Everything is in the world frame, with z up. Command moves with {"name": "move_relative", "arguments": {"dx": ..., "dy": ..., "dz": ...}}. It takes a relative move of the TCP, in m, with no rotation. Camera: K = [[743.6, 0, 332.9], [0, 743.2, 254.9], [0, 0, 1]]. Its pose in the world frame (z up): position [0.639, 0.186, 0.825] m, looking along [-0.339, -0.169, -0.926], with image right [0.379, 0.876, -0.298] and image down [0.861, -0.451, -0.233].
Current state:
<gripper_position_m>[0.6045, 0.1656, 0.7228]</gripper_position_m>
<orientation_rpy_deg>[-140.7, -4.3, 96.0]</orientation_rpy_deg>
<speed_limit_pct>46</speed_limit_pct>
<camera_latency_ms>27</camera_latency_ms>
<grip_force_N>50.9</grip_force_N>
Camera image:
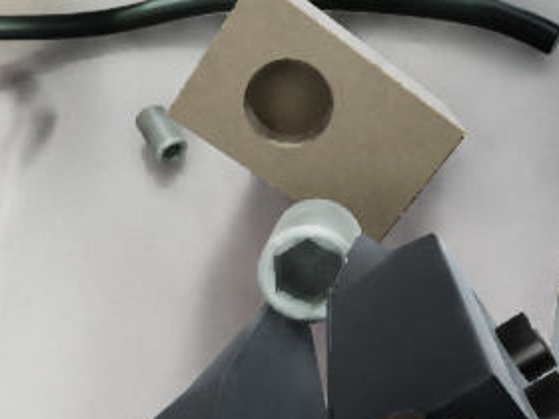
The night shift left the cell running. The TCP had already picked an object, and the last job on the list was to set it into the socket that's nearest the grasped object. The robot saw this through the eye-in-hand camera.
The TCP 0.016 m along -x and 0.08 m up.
{"name": "move_relative", "arguments": {"dx": -0.0160, "dy": 0.0000, "dz": 0.0800}}

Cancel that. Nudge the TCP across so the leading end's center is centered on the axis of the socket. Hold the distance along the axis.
{"name": "move_relative", "arguments": {"dx": -0.0116, "dy": 0.0023, "dz": 0.0100}}
